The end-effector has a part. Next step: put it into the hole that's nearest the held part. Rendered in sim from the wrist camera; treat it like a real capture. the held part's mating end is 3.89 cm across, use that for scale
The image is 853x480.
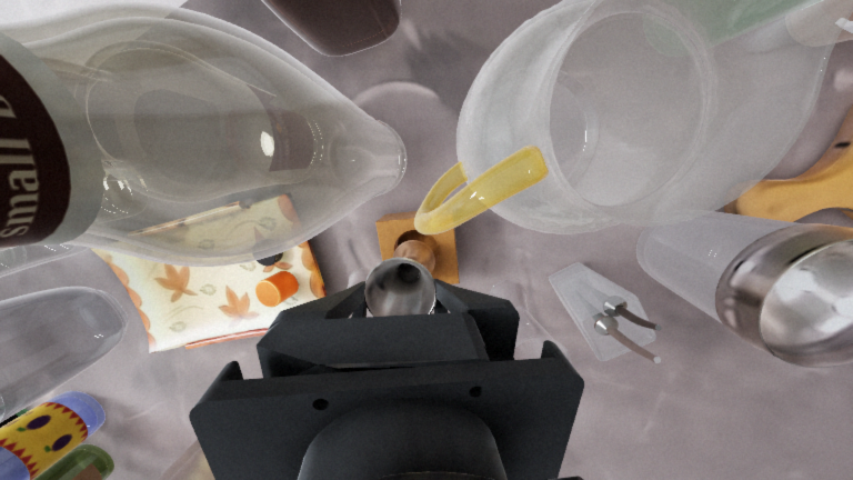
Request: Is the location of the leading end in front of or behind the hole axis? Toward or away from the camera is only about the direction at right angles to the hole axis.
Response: Behind

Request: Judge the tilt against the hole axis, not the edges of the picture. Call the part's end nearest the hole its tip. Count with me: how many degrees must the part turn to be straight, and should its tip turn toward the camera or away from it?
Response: 8 degrees, toward the camera.

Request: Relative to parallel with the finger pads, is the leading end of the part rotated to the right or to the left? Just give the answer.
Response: Right

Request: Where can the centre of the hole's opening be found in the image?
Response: (416, 251)

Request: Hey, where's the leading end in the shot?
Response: (413, 261)

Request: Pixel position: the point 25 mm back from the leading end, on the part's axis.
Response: (411, 267)

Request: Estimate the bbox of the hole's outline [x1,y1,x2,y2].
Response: [393, 229, 439, 273]

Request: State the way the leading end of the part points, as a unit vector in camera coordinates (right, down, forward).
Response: [0.04, -0.14, 0.99]

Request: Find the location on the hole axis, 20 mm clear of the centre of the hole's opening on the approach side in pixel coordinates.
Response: (413, 259)

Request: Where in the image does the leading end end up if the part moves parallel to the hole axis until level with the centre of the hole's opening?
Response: (415, 257)
